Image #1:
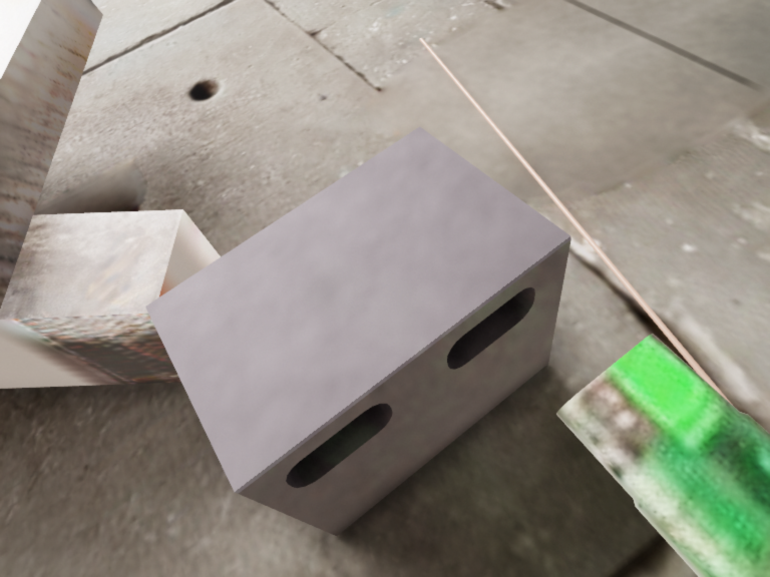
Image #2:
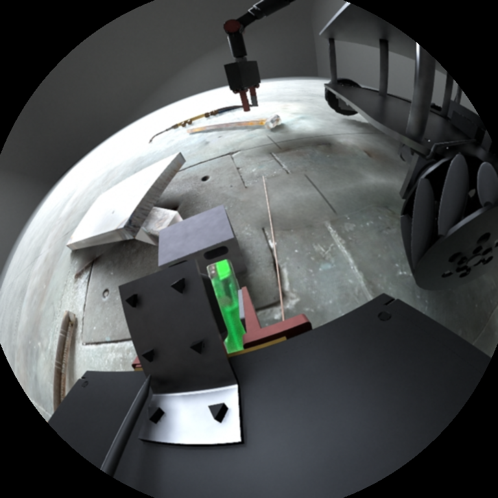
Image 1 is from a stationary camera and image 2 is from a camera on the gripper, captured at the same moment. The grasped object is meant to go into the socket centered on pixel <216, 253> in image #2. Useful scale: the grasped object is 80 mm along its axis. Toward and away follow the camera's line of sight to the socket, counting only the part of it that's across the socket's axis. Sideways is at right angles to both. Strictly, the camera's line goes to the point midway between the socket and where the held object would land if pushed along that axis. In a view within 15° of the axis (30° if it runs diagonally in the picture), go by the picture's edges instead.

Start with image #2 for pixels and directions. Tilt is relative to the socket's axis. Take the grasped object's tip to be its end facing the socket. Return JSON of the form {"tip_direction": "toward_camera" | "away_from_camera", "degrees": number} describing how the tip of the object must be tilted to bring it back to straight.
{"tip_direction": "away_from_camera", "degrees": 7}

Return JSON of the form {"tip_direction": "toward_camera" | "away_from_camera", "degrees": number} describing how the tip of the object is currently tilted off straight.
{"tip_direction": "toward_camera", "degrees": 7}

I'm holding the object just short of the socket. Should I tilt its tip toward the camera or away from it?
Away from the camera.

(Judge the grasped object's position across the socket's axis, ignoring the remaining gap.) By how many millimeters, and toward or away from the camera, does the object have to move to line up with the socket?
15.8 mm away from the camera.
